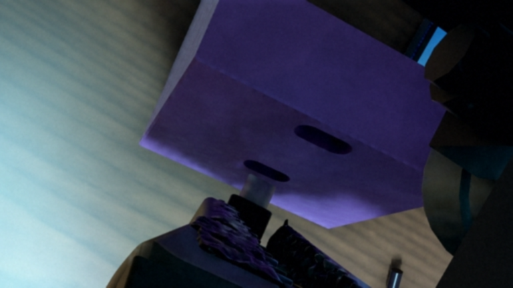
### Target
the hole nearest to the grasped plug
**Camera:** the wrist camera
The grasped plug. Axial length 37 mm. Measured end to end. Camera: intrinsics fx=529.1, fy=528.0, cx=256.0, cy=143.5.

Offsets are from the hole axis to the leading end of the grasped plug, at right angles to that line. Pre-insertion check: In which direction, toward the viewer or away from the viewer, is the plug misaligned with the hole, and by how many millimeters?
Away from the viewer, 2 mm

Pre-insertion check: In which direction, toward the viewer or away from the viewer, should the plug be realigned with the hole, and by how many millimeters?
Toward the viewer, 2 mm

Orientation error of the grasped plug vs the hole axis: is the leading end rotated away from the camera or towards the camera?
Towards

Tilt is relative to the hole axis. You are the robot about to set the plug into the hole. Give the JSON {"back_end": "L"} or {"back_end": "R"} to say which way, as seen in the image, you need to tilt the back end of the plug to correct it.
{"back_end": "R"}

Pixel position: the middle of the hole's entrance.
(266, 171)

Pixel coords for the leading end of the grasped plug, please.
(262, 180)

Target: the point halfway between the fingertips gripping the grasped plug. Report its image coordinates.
(237, 234)

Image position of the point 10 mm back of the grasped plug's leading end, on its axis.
(246, 215)

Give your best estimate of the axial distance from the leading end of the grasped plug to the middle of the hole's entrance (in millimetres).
2 mm

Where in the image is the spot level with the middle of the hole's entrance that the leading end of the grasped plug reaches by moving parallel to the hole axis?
(265, 173)

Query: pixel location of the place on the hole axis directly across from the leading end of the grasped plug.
(264, 178)
